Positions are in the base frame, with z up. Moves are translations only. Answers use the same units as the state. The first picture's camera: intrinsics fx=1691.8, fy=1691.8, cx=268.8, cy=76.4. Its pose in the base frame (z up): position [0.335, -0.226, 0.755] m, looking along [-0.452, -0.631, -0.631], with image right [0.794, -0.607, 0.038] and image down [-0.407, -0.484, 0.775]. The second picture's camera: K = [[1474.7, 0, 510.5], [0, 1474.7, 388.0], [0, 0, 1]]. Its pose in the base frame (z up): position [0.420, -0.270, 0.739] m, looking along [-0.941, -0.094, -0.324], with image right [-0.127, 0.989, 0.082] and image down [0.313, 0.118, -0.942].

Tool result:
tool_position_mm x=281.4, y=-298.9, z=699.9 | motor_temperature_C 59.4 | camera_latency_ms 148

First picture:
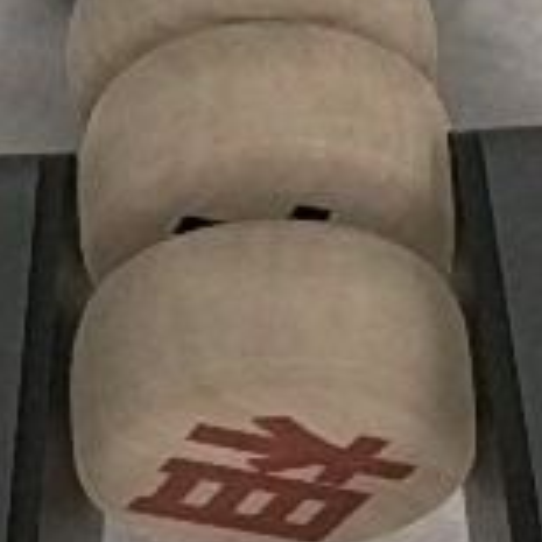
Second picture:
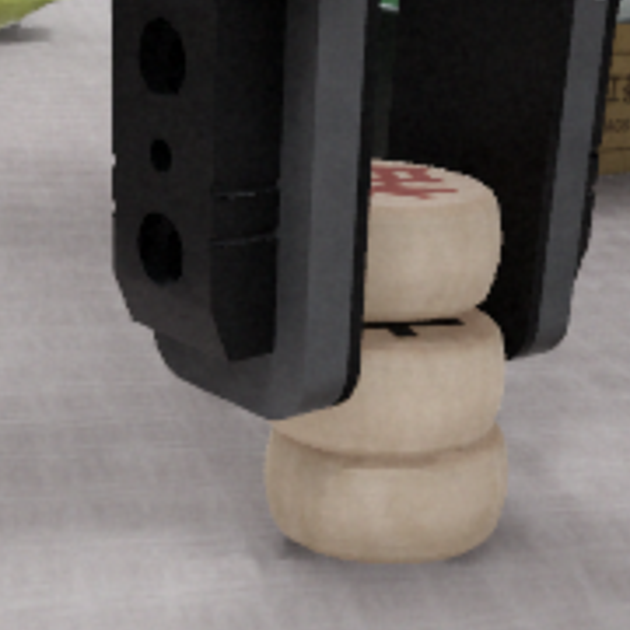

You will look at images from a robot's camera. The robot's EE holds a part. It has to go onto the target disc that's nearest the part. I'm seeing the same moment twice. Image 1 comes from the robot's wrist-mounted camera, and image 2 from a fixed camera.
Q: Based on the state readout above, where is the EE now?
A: x=281.4, y=-298.9, z=699.9
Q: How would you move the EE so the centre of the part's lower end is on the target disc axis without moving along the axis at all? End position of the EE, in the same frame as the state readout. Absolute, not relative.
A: x=283.1, y=-297.1, z=699.9
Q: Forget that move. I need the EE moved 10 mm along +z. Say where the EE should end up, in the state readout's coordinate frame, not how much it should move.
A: x=281.4, y=-298.9, z=709.9
